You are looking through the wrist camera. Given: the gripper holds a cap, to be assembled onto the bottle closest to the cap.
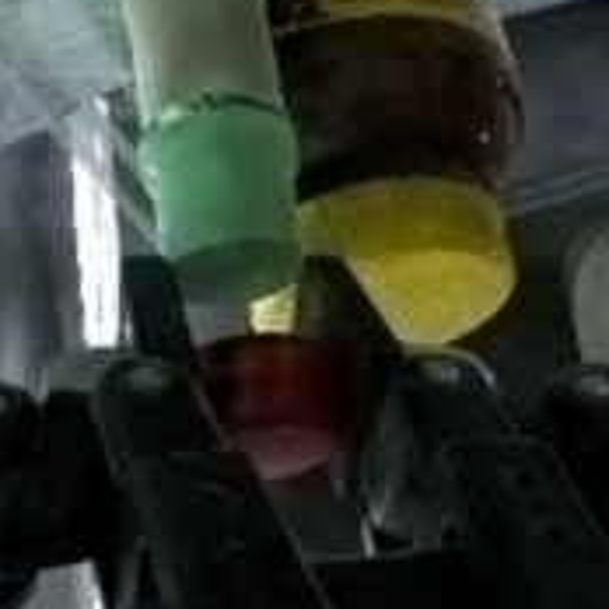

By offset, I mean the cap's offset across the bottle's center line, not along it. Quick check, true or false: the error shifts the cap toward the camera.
True

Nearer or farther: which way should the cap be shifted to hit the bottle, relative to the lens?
Farther
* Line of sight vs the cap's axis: 65 degrees
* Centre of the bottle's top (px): [235, 275]

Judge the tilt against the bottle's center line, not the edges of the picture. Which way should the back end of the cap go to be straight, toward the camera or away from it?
Away from the camera, by 3°.

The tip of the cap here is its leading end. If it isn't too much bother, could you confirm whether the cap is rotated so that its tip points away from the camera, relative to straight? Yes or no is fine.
Yes
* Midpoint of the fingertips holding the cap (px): [225, 308]
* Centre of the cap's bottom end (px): [246, 370]
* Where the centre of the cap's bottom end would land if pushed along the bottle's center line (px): [233, 268]
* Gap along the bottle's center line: 17 mm
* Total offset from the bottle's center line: 2 mm
